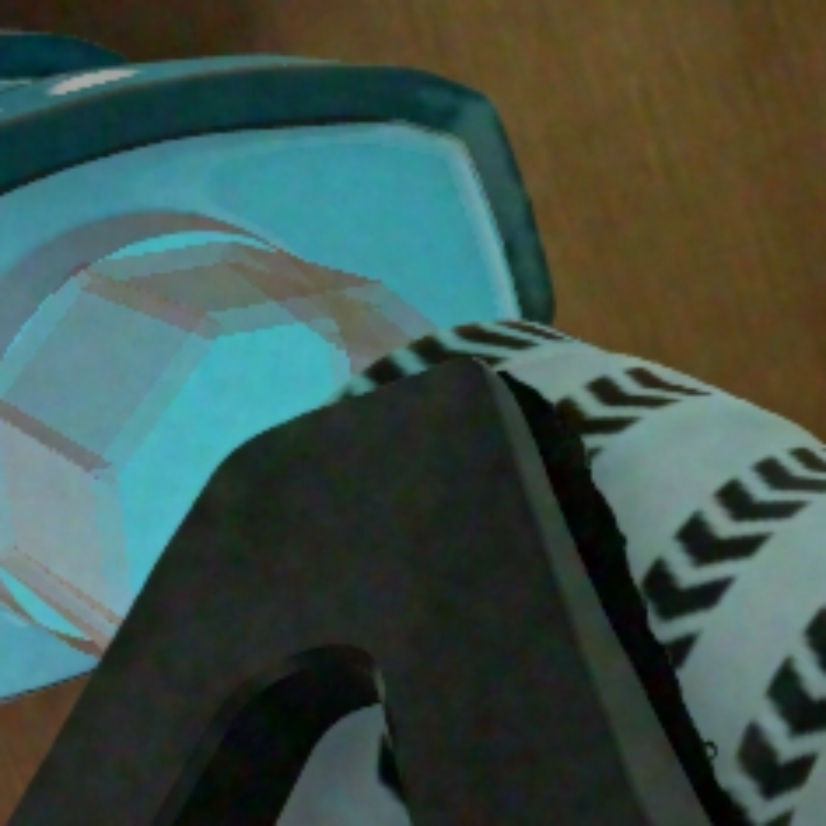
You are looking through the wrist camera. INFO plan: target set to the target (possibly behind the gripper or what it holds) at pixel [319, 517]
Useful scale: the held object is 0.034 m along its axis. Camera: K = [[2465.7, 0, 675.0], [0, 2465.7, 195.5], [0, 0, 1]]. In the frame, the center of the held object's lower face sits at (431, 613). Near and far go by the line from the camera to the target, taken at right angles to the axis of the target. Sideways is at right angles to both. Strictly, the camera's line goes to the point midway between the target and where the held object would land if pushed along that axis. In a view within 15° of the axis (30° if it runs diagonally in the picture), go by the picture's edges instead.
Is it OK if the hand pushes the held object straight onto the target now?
No. Tilt the held object's rear end 18.3° nearer to the camera, pivoting on its leading end. Move the held object 3 mm nearer to the camera. Then slide it straight on.
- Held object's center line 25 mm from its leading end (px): (778, 810)
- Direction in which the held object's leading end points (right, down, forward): [-0.69, -0.24, 0.68]
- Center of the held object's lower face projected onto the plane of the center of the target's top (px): (354, 571)
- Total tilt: 18.4°
